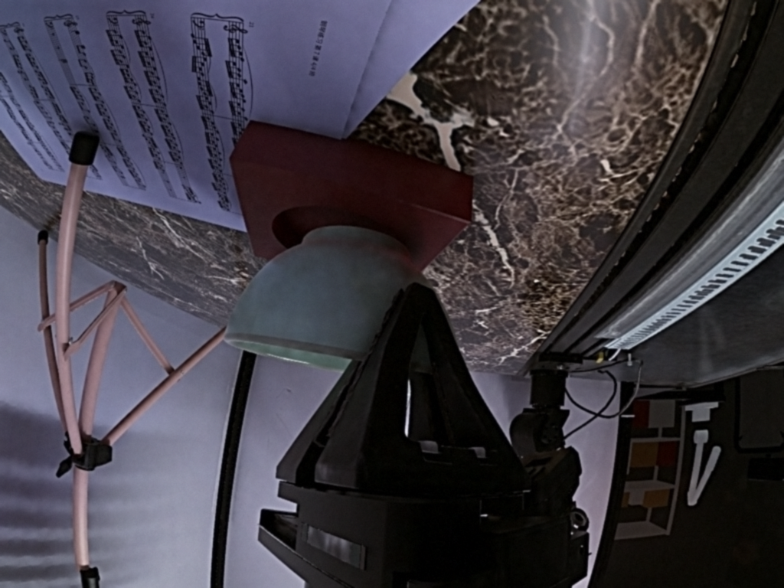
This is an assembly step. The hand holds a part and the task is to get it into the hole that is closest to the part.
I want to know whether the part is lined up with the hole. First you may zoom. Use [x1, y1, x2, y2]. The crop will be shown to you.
[200, 170, 480, 450]
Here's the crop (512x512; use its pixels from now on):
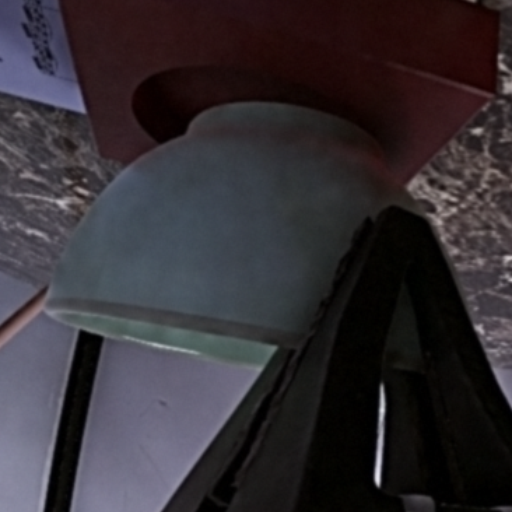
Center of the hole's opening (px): (251, 135)
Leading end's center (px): (285, 146)
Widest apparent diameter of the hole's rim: 250 px
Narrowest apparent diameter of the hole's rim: 109 px
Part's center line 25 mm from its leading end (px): (272, 227)
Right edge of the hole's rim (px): (372, 164)
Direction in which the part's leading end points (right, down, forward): [0.12, -0.95, 0.28]
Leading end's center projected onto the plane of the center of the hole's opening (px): (287, 136)
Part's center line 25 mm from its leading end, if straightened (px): (268, 225)
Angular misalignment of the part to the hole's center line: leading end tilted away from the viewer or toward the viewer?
Toward
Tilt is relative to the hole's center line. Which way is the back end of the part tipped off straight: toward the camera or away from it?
The back end is tipped away from the camera.
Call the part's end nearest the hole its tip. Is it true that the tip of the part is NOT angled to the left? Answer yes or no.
no
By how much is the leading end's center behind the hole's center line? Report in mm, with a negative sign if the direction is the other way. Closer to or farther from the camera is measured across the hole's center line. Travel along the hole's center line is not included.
-5.0
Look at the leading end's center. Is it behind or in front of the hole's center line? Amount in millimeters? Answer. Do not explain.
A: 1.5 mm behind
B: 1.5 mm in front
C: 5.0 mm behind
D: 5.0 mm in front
D
